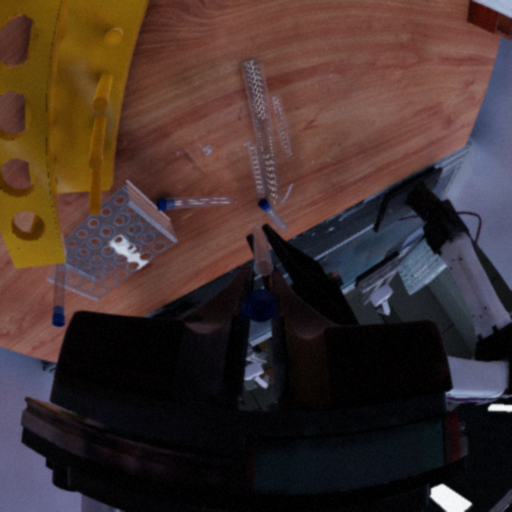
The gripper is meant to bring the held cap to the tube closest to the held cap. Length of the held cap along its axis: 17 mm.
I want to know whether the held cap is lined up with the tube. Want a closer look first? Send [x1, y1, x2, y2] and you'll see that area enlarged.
[210, 230, 310, 330]
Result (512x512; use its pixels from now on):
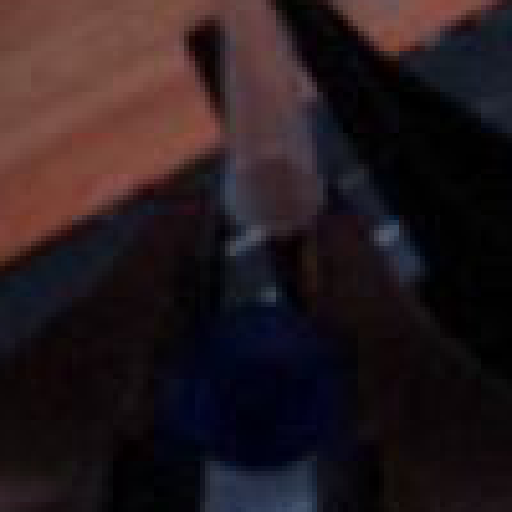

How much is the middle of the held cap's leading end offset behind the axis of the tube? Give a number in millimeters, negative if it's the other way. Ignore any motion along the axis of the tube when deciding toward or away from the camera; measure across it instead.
2.0

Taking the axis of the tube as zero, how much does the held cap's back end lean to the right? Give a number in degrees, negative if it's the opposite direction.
-3

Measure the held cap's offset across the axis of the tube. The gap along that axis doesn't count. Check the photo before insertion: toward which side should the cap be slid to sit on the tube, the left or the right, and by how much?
The right, 3.1 mm

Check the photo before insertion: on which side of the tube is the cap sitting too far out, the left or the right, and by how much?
The left, 3.1 mm

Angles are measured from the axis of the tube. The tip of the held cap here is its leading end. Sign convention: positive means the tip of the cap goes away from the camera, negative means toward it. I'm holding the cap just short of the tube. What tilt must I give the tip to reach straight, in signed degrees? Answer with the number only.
-11
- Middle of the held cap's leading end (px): (260, 341)
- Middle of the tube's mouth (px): (274, 193)
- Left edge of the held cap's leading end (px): (208, 345)
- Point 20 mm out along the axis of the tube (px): (283, 279)
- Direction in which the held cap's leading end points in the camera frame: [0.04, -0.26, 0.96]
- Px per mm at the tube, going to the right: 8.1
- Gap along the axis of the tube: 28.8 mm
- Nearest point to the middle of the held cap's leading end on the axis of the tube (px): (288, 323)
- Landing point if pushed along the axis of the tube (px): (250, 209)
